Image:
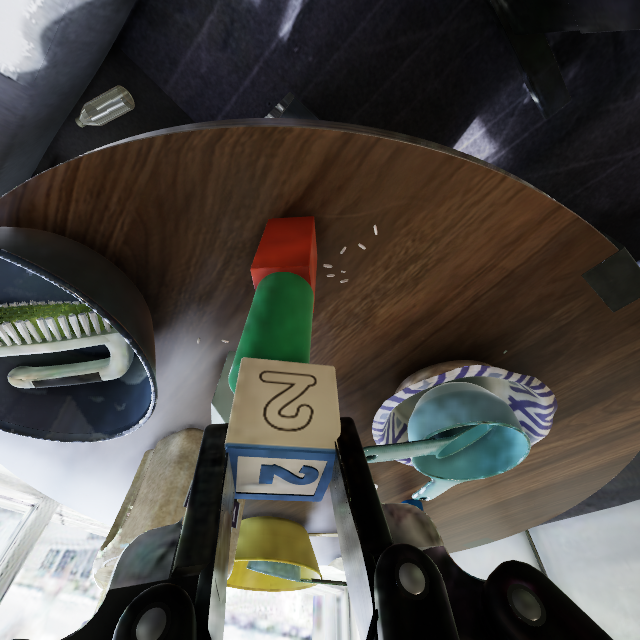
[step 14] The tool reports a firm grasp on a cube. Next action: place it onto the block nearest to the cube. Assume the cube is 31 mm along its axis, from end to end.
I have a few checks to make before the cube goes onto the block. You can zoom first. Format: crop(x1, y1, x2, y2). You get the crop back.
crop(160, 310, 390, 540)
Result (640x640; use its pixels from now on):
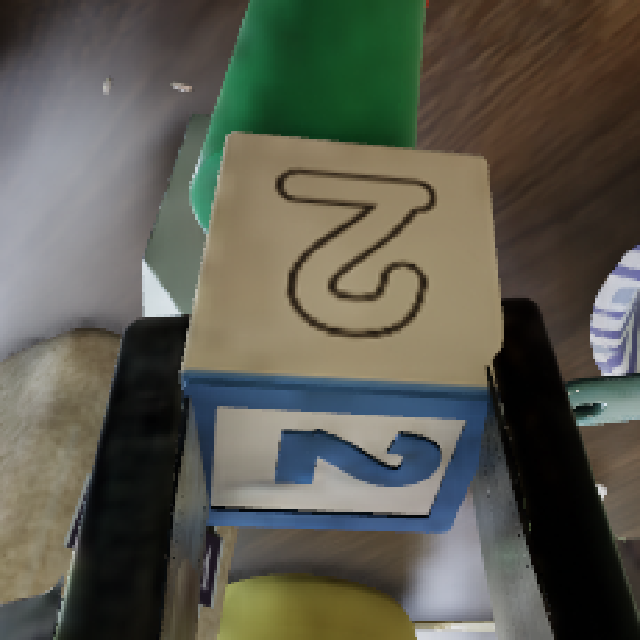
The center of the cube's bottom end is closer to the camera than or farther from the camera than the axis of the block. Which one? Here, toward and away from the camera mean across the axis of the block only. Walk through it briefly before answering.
Leading end at x=345, y=221, block at x=299, y=216
Gap along the axis ≈ 2.4 mm
Pushed straight on, it lands at x=347, y=207
Its miss has a component of 15.8 px closer to the camera
Scale that way ≈ 4.91 px/mm
Offset = 15.8 / 4.91 = 3.2 mm
So: Closer
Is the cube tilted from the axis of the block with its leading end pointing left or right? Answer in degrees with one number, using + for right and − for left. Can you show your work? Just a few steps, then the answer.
Leading end at x=345, y=221
30 mm back along its center line: x=332, y=457
If it were straight, that would be at x=313, y=456
The difference has a component of 19.5 px right
At about 9.82 px/mm, that's 19.5 / 9.82 = 2.0 mm
Its tail end leans asin(2.0 / 30) = 4° that way, so its leading end points left
So: -4
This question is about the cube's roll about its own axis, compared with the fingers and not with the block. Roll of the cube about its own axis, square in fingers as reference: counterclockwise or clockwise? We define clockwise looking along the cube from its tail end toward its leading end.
Clockwise
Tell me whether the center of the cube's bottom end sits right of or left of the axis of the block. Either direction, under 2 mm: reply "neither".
Right
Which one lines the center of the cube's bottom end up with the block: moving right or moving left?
Left
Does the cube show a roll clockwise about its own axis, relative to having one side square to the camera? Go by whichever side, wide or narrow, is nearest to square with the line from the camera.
Yes
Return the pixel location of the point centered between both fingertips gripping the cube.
x=335, y=364
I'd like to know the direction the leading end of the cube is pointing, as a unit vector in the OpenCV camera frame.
[-0.04, -0.64, 0.77]
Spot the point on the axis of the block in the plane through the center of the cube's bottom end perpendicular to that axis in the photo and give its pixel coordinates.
x=297, y=231
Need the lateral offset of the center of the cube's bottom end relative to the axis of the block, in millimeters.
6.7 mm
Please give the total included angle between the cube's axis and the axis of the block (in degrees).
4°
